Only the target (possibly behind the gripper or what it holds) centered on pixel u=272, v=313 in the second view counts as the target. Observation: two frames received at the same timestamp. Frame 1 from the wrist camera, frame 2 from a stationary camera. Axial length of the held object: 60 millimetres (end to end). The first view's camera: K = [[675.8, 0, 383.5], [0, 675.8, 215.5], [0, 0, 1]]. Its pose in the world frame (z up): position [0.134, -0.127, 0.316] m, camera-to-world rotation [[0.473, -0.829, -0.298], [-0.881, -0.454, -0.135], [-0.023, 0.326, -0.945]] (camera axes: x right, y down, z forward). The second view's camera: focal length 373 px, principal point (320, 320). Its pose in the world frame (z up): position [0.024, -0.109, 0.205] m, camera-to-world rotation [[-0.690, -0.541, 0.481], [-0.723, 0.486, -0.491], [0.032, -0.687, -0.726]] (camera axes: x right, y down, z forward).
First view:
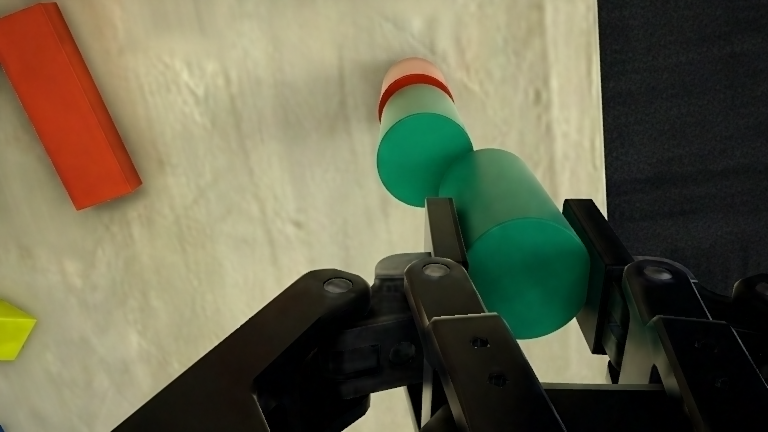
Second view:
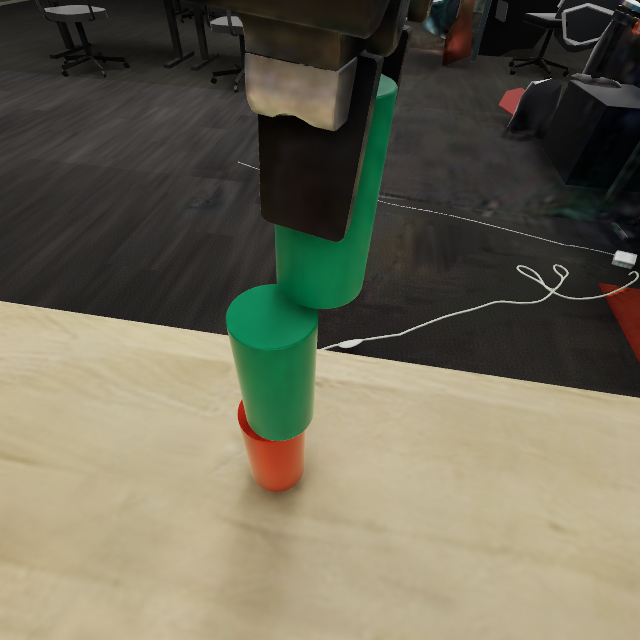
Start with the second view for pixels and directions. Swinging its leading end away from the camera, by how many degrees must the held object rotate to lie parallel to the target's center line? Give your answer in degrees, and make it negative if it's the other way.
+1
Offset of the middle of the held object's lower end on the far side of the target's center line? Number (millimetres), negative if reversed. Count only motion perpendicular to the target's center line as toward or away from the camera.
+13.9
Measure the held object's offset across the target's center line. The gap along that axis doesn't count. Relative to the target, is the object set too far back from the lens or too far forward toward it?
Too far back from the lens, 13.9 mm.
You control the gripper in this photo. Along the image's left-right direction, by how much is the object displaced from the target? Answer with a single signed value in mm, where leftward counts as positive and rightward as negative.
-15.9 mm
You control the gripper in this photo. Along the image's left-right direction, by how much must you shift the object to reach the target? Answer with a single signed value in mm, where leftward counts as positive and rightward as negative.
+15.9 mm
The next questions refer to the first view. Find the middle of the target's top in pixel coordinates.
(425, 161)
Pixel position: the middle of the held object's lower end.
(487, 195)
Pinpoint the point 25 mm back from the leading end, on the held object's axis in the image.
(500, 225)
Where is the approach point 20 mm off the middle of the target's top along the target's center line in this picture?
(428, 180)
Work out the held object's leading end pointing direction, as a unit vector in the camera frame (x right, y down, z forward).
[0.01, -0.34, 0.94]
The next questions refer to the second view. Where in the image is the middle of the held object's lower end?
(319, 280)
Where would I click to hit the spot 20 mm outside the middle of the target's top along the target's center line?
(267, 263)
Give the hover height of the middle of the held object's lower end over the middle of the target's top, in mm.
1.9
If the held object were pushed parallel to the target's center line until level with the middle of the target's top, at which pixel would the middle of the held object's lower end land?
(319, 284)
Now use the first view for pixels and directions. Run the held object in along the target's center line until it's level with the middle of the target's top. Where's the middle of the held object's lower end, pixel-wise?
(486, 193)
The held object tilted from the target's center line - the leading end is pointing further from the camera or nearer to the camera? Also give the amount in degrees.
1 deg nearer
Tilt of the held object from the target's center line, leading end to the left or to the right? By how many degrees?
1 deg left
